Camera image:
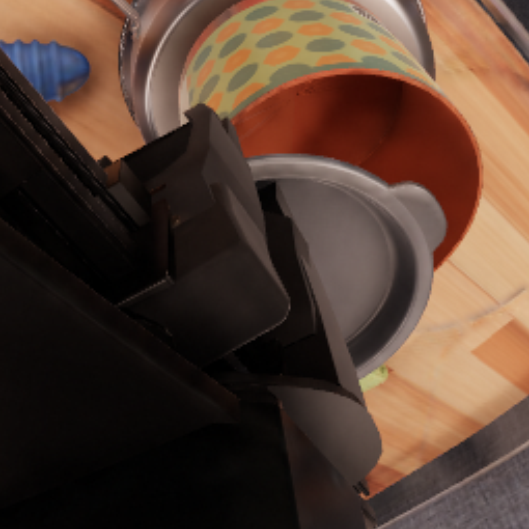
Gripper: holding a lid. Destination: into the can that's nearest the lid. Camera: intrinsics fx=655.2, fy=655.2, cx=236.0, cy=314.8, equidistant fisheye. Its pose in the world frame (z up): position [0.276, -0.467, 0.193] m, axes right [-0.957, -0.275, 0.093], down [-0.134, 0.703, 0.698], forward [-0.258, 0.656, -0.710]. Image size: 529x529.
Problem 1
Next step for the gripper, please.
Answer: Move the lid 18.7 mm to the right and 5.7 mm nearer to the camera. Then slide it straight in.
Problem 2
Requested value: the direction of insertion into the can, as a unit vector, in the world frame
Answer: [0.00, 0.00, -1.00]
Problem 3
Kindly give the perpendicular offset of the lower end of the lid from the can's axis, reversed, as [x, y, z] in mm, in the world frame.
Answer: [-12.8, -14.8, 0.0]
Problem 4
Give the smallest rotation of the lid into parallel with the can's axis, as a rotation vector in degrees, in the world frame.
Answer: [-1, 0, 0]
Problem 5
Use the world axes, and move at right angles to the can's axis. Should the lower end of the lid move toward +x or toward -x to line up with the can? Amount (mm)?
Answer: -x, 12.8 mm
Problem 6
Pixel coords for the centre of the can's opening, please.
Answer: (342, 207)
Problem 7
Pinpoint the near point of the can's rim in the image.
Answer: (311, 78)
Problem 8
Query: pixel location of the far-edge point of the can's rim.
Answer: (363, 307)
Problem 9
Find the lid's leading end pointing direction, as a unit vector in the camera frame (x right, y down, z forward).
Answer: [-0.10, -0.68, 0.72]
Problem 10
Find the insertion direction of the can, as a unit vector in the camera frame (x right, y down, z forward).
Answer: [-0.09, -0.70, 0.71]
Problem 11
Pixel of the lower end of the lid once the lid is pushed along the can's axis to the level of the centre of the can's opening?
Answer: (262, 251)
